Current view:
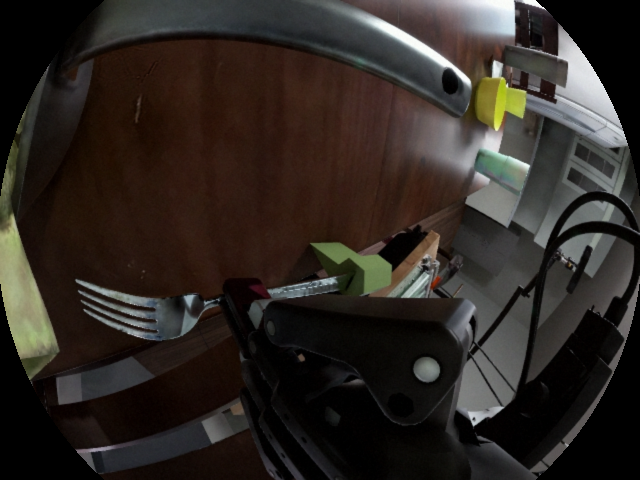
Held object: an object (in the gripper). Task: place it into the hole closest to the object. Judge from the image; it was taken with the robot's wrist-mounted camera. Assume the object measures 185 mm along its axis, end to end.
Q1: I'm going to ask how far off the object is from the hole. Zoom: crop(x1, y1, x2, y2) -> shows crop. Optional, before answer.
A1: crop(280, 200, 390, 310)
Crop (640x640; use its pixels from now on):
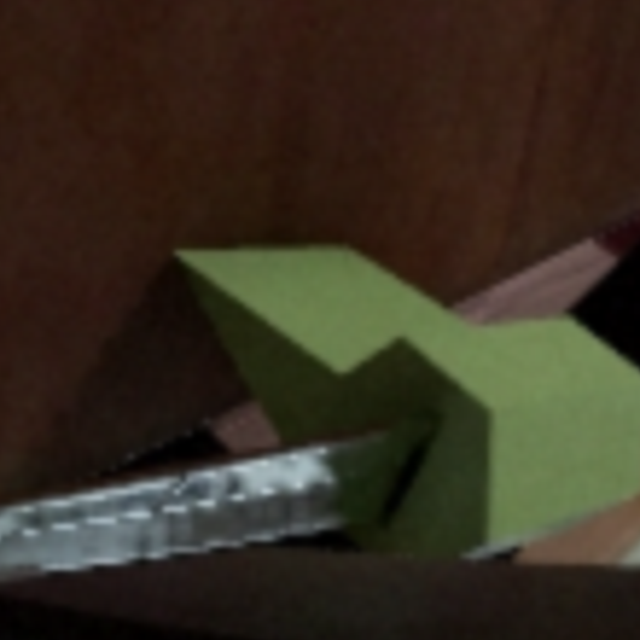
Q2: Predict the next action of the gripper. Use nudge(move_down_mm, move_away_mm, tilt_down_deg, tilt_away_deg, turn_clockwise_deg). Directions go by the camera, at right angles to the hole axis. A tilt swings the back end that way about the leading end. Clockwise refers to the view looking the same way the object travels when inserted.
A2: nudge(-0.3, 1.5, 0, 5, 0)
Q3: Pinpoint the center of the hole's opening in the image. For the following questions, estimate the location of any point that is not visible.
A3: [399, 462]
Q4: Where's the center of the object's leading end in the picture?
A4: [402, 463]
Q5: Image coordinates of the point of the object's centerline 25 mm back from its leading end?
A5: [292, 486]
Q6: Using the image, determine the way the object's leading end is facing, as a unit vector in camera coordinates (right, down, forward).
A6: [0.67, 0.02, 0.74]
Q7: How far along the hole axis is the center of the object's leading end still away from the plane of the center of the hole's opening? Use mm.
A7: 1.2 mm
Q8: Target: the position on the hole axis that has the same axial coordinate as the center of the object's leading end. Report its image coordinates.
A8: [394, 463]
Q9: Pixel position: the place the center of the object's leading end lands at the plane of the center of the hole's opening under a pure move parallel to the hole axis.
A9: [407, 462]
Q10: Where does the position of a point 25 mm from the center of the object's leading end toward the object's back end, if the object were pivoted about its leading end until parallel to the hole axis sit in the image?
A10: [280, 489]
